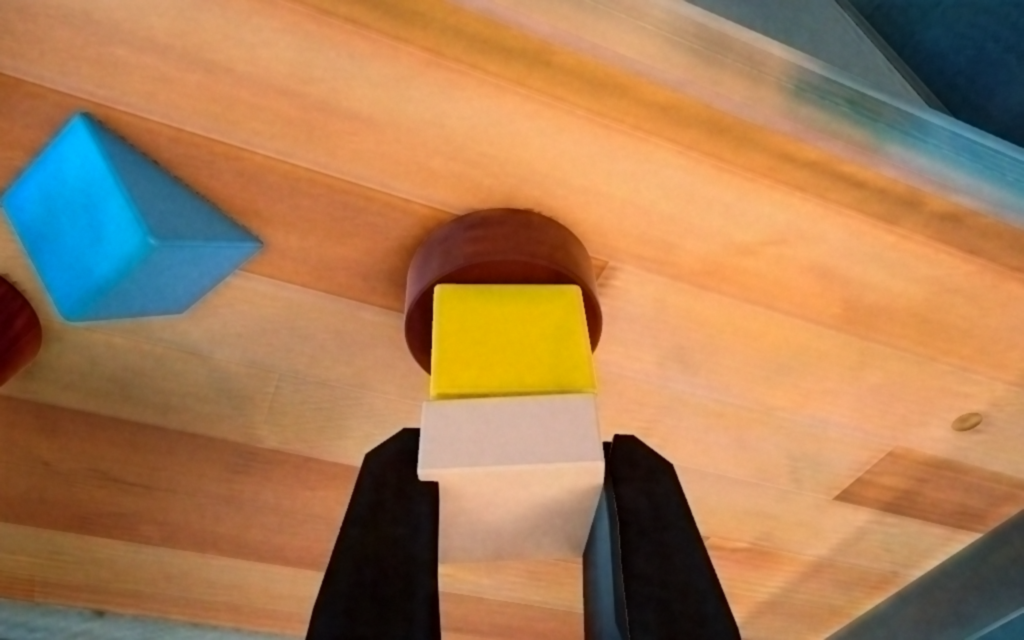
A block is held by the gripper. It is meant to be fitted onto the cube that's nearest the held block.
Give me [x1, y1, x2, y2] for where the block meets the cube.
[360, 300, 670, 610]
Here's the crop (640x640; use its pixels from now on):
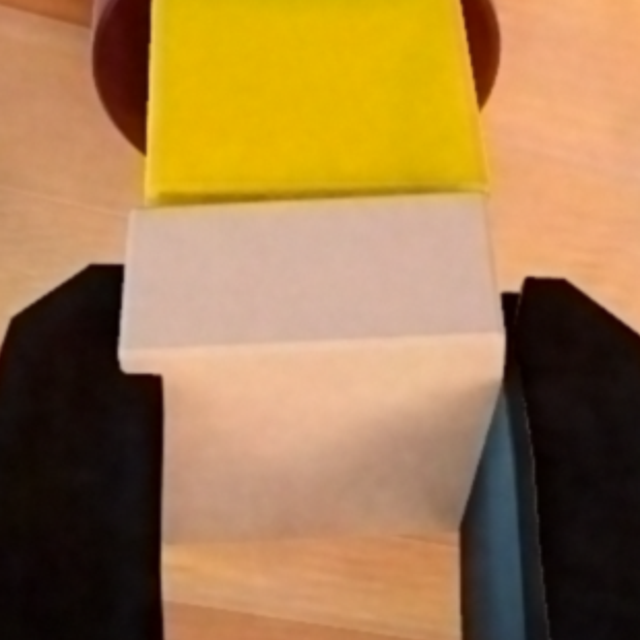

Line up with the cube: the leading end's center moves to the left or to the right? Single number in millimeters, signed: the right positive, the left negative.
-0.3

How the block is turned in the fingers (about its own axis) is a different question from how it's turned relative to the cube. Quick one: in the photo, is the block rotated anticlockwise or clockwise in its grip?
It's rotated anticlockwise in its grip.

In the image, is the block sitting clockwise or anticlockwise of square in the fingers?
anticlockwise

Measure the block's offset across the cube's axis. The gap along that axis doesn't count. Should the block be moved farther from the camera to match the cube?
Yes

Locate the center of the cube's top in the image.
(312, 300)

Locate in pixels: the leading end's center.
(316, 303)

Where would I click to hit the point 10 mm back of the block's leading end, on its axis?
(318, 405)

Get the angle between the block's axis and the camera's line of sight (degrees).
53.7

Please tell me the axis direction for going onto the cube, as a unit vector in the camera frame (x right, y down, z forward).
[-0.05, -0.69, 0.72]

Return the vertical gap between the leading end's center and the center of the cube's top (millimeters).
1.8

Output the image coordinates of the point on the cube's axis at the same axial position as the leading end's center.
(313, 317)

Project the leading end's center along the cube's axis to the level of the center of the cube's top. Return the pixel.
(315, 287)
